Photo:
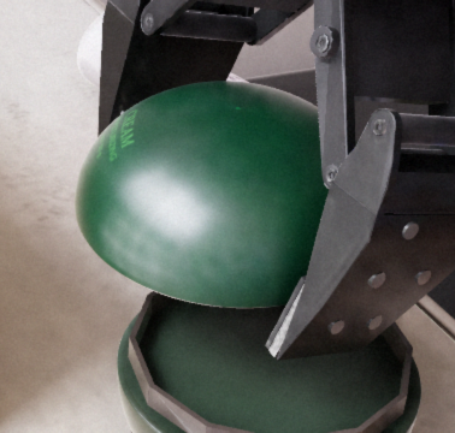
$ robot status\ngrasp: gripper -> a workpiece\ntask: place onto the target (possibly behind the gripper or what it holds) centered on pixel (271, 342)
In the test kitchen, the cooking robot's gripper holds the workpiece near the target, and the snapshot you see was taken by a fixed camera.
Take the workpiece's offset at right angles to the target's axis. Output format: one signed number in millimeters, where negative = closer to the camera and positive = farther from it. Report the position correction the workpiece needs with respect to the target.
-17
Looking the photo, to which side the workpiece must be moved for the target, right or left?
Right
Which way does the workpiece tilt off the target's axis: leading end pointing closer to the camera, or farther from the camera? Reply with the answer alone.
farther
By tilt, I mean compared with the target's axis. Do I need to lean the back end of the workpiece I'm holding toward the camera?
No.
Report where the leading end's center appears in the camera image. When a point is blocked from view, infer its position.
(227, 209)
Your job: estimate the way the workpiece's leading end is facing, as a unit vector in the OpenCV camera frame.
[-0.04, 0.80, 0.61]
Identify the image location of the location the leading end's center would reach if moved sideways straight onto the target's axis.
(283, 255)
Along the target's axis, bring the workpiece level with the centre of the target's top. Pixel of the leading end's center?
(218, 293)
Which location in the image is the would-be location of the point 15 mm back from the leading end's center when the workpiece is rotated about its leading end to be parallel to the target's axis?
(233, 157)
